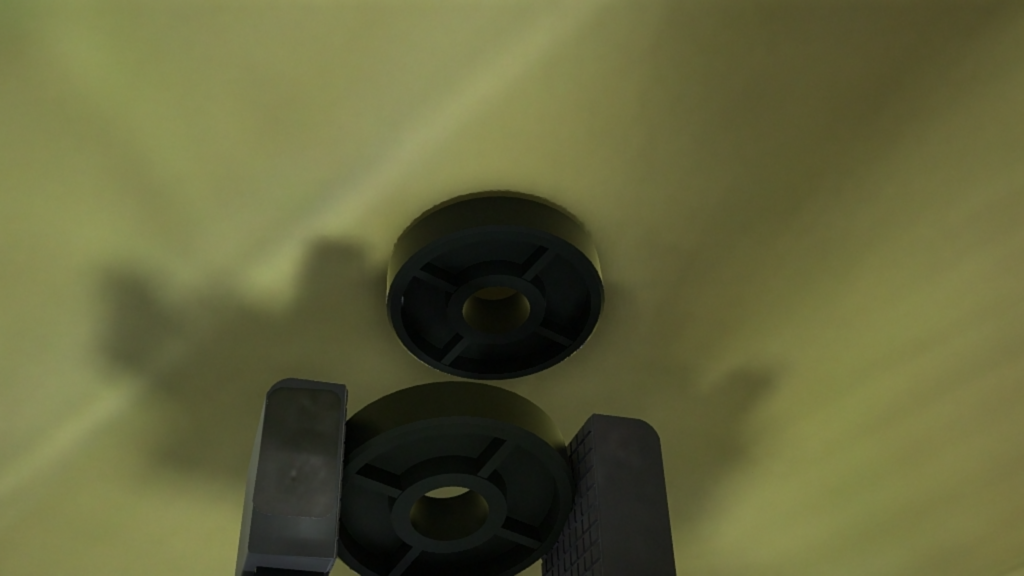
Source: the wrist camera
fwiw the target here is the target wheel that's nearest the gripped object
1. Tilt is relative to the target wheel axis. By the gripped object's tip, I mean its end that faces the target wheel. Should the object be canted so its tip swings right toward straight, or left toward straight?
Right
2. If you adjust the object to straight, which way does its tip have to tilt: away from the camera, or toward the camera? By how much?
Toward the camera, 7 degrees
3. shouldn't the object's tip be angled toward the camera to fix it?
yes
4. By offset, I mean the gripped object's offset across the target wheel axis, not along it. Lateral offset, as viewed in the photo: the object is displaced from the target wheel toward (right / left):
Left
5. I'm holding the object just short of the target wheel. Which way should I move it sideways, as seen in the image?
Right.
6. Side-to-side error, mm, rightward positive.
-7 mm
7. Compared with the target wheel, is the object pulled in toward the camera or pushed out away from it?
Pushed out
